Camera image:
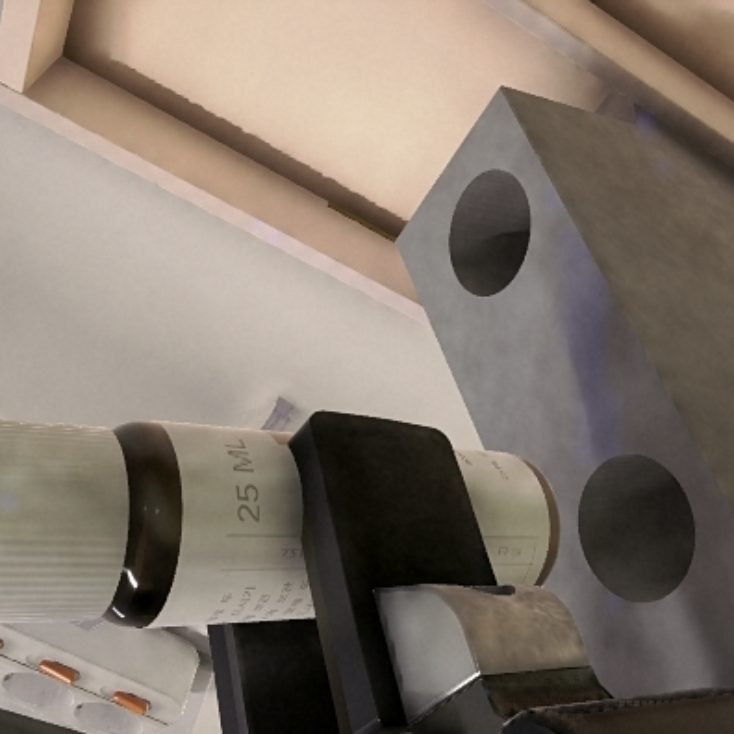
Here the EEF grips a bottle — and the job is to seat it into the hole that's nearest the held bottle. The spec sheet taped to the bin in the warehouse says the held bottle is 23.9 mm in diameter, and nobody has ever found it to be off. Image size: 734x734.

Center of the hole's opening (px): (632, 528)
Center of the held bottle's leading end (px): (511, 528)
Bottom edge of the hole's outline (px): (644, 603)
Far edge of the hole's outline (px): (578, 534)
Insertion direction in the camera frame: [0.79, -0.03, 0.61]
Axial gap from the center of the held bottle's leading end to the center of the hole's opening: 30 mm
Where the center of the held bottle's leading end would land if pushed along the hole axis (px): (634, 513)

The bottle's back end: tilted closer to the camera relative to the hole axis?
Yes

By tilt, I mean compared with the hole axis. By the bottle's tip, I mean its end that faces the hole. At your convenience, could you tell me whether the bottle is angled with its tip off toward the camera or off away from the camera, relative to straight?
Away

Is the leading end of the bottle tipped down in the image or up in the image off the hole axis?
Down

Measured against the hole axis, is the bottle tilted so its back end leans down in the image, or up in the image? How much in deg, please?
Up, 6 degrees
